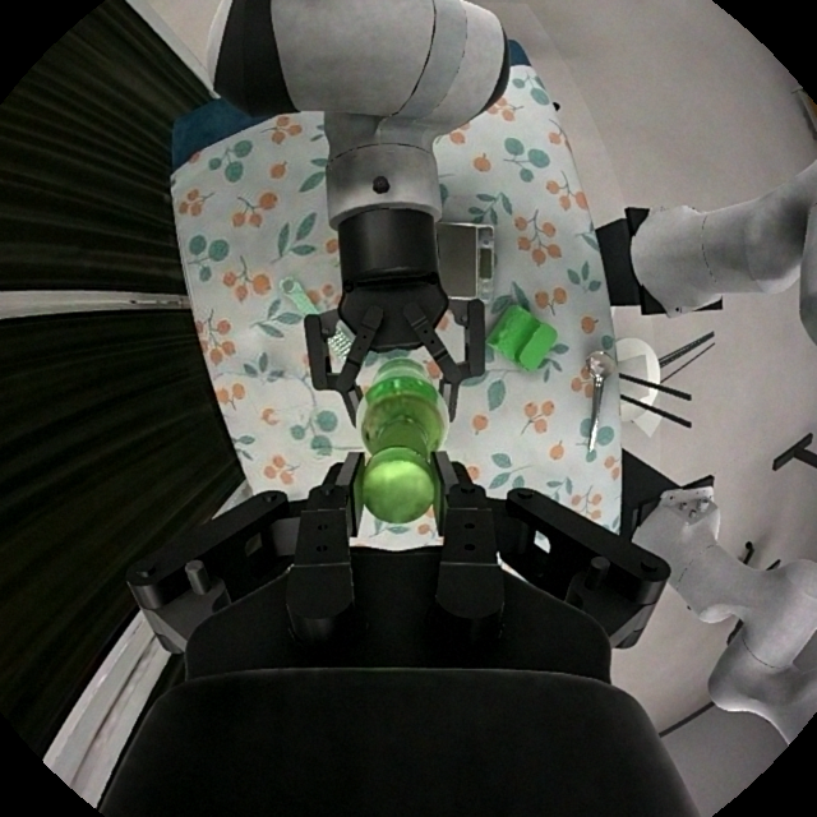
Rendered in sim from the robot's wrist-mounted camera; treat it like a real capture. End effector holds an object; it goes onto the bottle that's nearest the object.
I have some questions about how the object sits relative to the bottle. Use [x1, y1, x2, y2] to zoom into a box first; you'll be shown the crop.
[330, 420, 460, 550]
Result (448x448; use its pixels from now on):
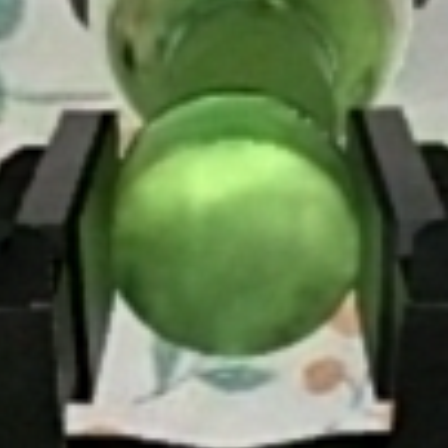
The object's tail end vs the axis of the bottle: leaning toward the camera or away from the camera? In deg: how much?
0°
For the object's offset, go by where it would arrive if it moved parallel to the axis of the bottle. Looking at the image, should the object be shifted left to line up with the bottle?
No
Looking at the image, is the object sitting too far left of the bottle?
Yes
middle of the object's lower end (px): [234, 195]
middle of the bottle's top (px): [252, 116]
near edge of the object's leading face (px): [235, 85]
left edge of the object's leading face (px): [115, 193]
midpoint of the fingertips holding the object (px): [233, 198]
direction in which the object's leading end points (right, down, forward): [-0.03, -0.24, 0.97]
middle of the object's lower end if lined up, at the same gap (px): [252, 194]
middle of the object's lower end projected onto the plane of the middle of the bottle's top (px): [236, 118]
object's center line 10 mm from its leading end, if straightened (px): [232, 230]
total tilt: 1°
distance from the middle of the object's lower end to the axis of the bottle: 2 mm
